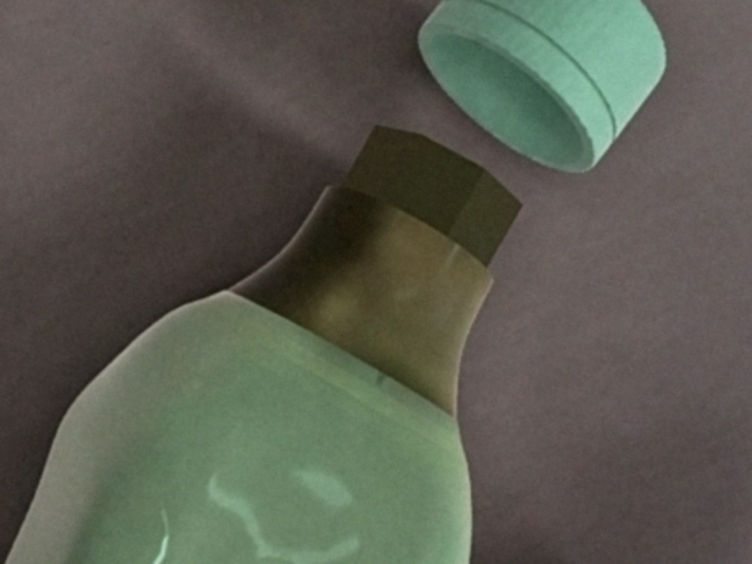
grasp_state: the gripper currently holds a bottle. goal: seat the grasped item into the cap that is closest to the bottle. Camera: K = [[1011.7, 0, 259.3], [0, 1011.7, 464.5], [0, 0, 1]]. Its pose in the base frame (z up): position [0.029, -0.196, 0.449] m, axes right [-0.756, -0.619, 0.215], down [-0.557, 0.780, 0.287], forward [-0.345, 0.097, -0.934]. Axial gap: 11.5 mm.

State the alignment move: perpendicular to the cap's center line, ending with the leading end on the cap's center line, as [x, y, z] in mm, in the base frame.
[1.2, -0.1, 4.4]

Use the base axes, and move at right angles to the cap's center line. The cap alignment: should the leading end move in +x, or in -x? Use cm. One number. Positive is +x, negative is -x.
+0.1

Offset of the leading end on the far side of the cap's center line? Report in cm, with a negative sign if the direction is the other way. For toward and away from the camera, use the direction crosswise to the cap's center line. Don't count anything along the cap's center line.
+0.5

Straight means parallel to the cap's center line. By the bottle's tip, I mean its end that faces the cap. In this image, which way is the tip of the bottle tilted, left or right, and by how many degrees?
Left, 9 degrees

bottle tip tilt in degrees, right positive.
-9

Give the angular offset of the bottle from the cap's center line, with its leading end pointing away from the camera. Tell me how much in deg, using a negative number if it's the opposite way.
0

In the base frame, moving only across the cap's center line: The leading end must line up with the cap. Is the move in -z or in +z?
+z

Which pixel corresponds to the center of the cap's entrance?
[504, 101]

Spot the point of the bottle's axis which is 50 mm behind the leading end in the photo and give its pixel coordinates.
[278, 468]

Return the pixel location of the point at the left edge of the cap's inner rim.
[428, 40]

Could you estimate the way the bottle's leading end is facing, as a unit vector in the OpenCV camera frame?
[0.49, -0.87, -0.08]

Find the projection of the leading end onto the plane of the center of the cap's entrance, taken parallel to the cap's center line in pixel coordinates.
[496, 109]

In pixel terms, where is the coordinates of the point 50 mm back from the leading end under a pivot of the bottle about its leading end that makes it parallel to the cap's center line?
[237, 440]

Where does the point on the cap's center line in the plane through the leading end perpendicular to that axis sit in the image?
[452, 167]
